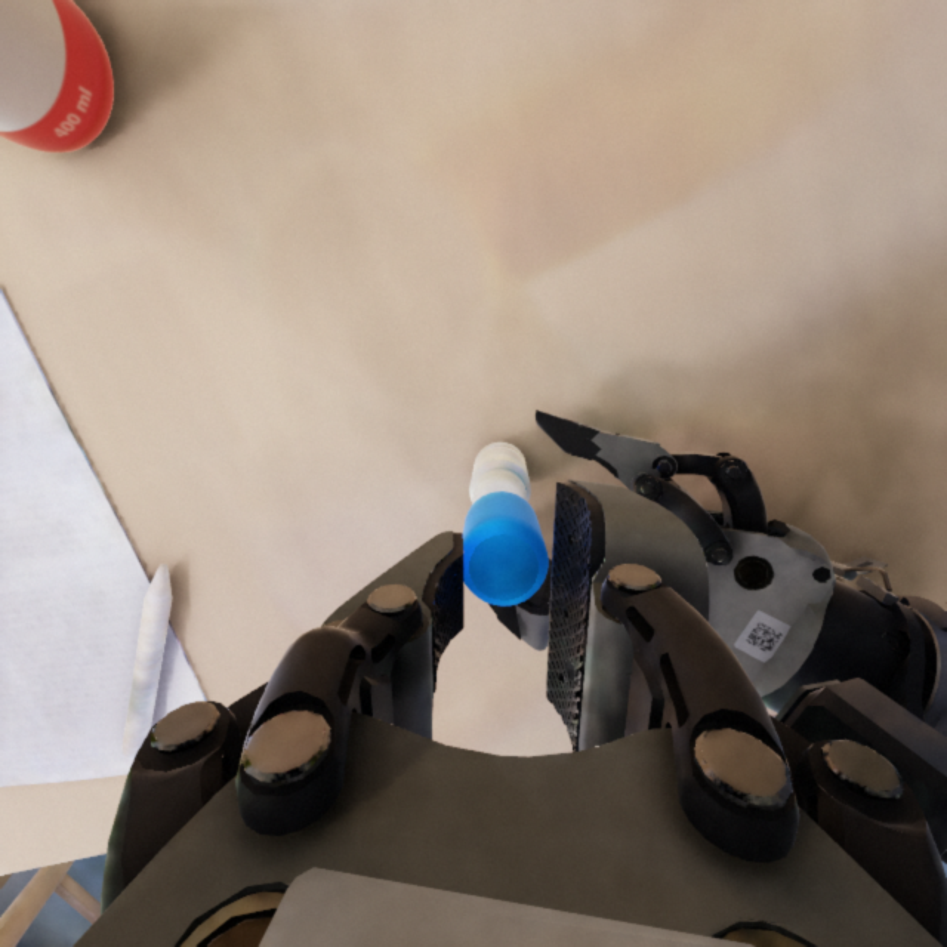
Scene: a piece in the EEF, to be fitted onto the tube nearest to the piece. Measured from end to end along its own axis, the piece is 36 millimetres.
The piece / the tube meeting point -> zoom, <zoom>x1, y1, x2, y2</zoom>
<zoom>430, 430, 610, 610</zoom>
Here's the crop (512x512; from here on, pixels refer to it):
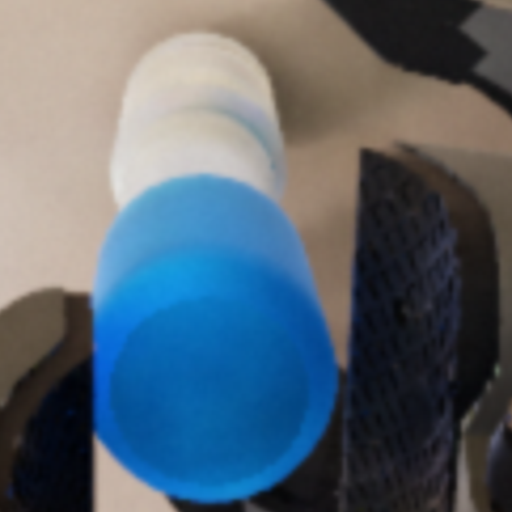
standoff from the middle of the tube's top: 25.4 mm
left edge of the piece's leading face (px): (96, 275)
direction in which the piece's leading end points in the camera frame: [0.04, -0.19, 0.98]
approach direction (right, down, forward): [0.05, -0.26, 0.97]
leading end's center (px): (201, 275)
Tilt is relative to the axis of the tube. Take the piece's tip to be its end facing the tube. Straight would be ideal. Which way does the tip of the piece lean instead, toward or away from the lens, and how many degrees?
Away from the lens, 4°
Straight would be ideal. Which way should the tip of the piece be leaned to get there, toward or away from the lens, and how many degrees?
Toward the lens, 4°
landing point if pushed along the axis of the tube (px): (201, 206)
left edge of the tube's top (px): (117, 210)
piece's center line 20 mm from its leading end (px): (205, 333)
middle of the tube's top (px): (198, 210)
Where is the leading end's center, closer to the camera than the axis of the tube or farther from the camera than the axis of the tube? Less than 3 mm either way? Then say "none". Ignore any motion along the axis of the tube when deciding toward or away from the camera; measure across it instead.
none
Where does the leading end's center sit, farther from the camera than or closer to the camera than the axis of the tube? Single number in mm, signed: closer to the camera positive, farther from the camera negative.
0.6
